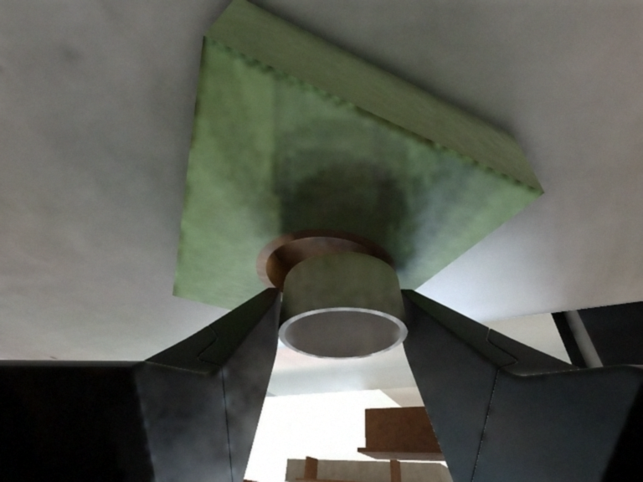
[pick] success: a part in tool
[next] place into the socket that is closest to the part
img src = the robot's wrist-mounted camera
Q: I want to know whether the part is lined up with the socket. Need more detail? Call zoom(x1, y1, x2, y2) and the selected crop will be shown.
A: zoom(250, 140, 490, 380)
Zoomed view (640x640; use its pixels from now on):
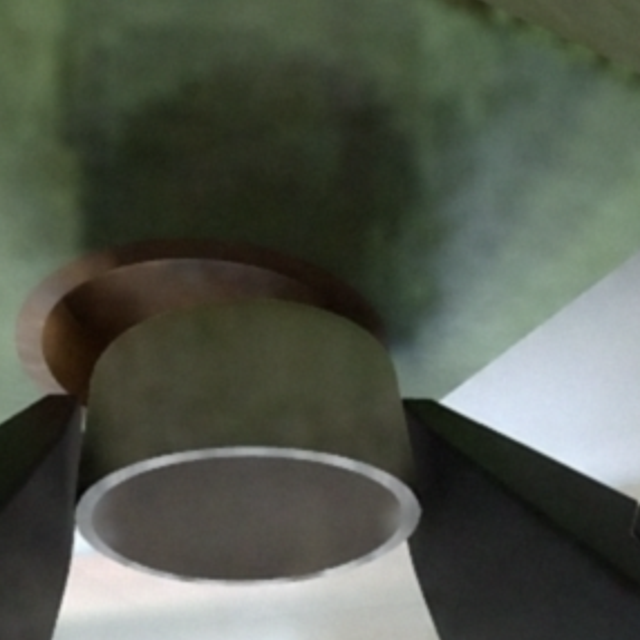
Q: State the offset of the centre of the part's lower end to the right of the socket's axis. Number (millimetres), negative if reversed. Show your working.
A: Leading end at (242, 379), socket at (201, 364)
Gap along the axis ≈ 2.0 mm
Pushed straight in, it lands at (243, 366)
Its miss has a component of 42.1 px to the right
Scale that way ≈ 7.81 px/mm
Offset = 42.1 / 7.81 = 5.4 mm
=> 5.4
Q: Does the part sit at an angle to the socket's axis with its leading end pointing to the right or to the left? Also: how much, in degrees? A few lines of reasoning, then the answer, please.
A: Leading end at (242, 379)
10 mm back along its center line: (244, 451)
If it were straight, that would be at (239, 450)
The difference has a component of 4.8 px to the right
At about 8.41 px/mm, that's 4.8 / 8.41 = 0.6 mm
Its back end leans asin(0.6 / 10) = 3° that way, so its leading end points to the left
=> left, 3°
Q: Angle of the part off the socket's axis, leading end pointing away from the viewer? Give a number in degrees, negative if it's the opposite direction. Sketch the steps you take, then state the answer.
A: If it were straight, the part would be seen about 58° from end-on
It's seen about 59° from end-on
Its back end leans 59 - 58 = 1° away from the viewer, so its leading end points toward the viewer
=> -1
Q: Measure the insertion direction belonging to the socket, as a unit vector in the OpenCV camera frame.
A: [0.08, -0.77, 0.63]
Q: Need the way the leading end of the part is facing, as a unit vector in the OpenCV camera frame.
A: [0.02, -0.78, 0.62]
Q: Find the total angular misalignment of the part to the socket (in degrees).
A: 3°
